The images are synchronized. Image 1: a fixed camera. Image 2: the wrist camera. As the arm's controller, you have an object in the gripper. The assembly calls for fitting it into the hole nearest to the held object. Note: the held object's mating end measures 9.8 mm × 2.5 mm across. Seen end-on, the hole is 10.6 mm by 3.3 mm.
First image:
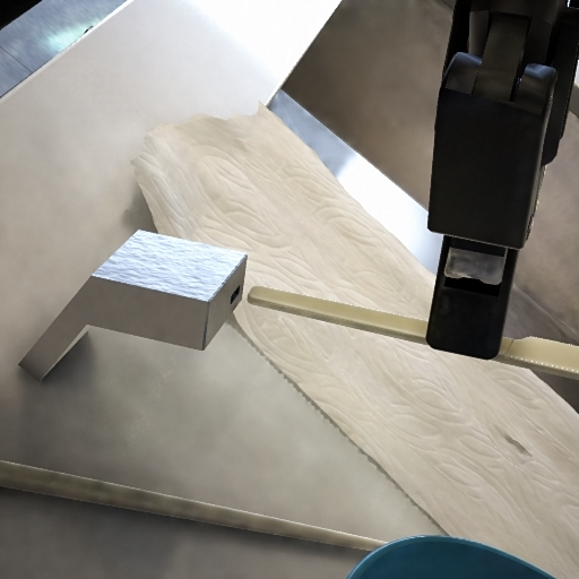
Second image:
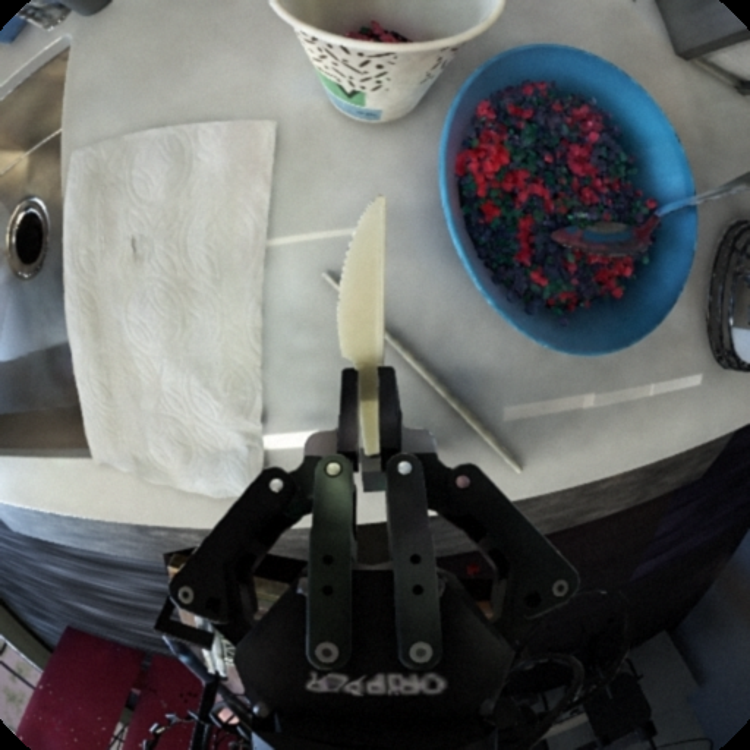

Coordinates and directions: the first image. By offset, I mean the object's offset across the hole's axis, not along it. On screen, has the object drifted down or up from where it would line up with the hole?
Up
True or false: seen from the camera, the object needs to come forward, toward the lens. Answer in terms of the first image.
True
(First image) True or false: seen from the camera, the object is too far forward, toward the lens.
False
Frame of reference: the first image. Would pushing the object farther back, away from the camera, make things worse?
Yes
